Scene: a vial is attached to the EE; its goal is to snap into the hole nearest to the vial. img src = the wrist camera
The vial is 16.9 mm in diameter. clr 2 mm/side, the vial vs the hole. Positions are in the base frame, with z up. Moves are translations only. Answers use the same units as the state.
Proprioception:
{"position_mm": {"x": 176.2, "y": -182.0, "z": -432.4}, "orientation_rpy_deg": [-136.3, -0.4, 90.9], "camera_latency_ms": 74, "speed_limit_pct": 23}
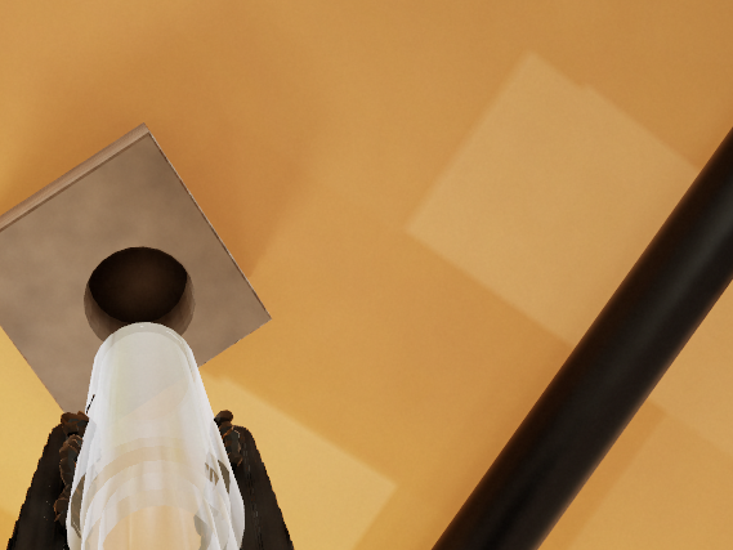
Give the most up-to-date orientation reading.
[-136.3, -0.4, 90.9]

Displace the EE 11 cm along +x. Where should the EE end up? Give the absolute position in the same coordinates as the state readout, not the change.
{"x": 286.2, "y": -182.0, "z": -432.4}
